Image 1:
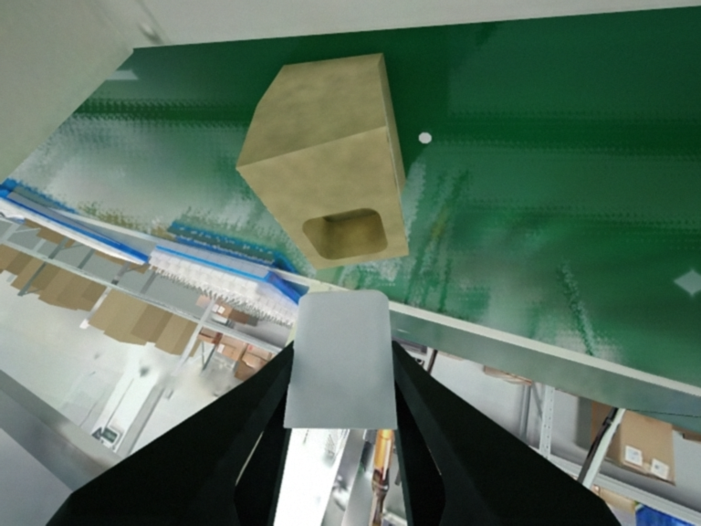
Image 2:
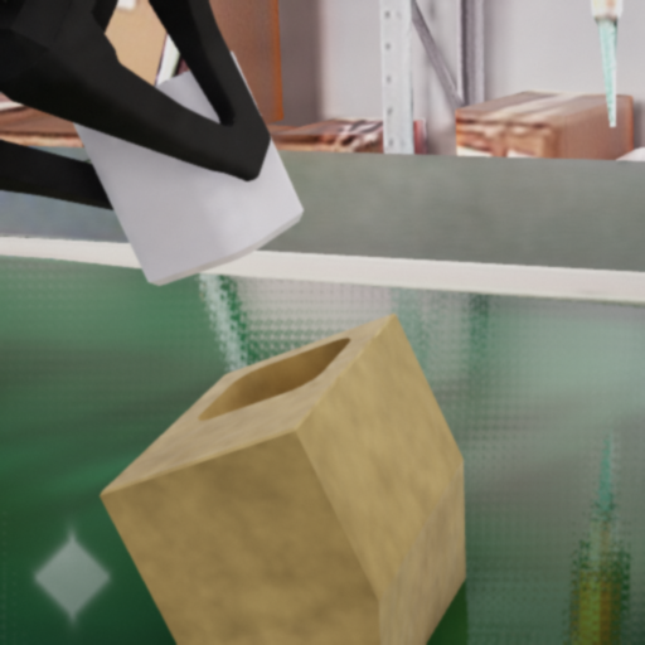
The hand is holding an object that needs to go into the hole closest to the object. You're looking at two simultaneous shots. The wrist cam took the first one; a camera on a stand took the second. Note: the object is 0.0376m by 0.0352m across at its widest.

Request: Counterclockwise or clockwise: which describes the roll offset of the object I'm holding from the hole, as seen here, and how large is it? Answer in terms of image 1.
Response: Clockwise, 9°.
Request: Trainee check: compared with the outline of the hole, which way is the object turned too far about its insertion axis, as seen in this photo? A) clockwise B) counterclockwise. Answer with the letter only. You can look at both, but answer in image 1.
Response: A
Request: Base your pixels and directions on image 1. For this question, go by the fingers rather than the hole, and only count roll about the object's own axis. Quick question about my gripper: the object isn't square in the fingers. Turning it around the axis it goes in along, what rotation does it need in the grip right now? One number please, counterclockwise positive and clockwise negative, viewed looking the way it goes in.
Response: -8°
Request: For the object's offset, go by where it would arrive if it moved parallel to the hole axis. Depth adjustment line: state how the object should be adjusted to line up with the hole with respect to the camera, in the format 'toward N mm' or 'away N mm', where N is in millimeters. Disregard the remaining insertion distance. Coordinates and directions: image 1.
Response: toward 5 mm
